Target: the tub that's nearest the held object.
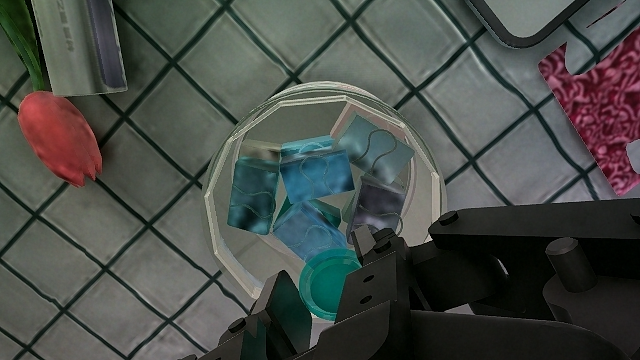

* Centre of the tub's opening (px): (323, 216)
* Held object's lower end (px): (336, 281)
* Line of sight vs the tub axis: 21 degrees
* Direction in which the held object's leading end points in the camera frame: [-0.10, -0.31, 0.94]
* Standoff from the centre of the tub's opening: 14.0 mm
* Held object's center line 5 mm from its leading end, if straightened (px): (337, 287)
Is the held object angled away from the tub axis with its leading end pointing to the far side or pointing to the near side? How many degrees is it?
Near side, 2 degrees
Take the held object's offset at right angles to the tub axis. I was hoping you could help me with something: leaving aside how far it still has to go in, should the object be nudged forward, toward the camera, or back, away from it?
forward
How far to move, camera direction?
21.3 mm toward the camera.
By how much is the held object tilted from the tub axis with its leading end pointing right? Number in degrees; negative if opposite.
-6
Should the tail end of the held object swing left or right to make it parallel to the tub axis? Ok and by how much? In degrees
Left, 6 degrees
